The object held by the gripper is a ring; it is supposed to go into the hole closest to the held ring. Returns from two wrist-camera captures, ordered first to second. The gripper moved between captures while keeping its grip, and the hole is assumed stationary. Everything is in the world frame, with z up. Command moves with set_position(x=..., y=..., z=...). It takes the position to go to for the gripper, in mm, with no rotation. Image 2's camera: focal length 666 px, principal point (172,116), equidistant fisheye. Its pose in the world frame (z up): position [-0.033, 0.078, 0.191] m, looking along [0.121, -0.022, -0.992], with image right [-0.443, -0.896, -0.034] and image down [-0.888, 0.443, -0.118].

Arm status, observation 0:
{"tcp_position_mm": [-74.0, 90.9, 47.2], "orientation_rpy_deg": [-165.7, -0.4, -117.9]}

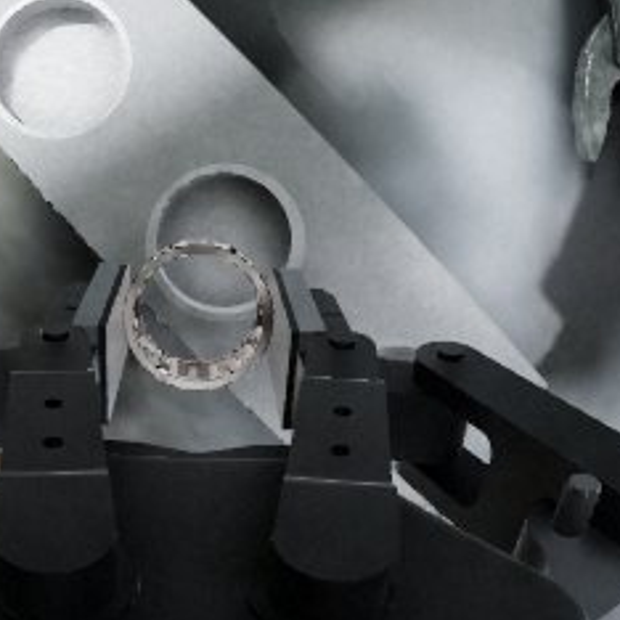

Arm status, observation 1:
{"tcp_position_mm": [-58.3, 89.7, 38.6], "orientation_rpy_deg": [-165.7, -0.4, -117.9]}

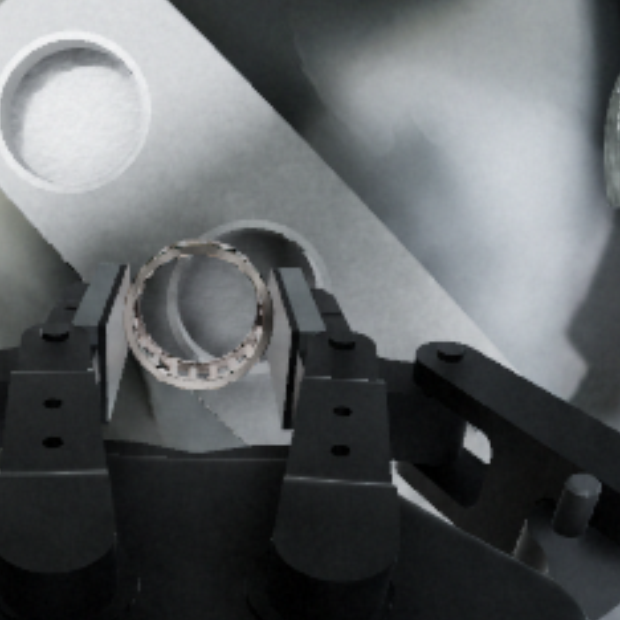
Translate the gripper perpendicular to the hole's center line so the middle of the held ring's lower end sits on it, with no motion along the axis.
set_position(x=-64.0, y=77.9, z=38.6)
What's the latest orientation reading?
[-165.7, -0.4, -117.9]
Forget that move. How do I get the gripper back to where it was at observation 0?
set_position(x=-74.0, y=90.9, z=47.2)
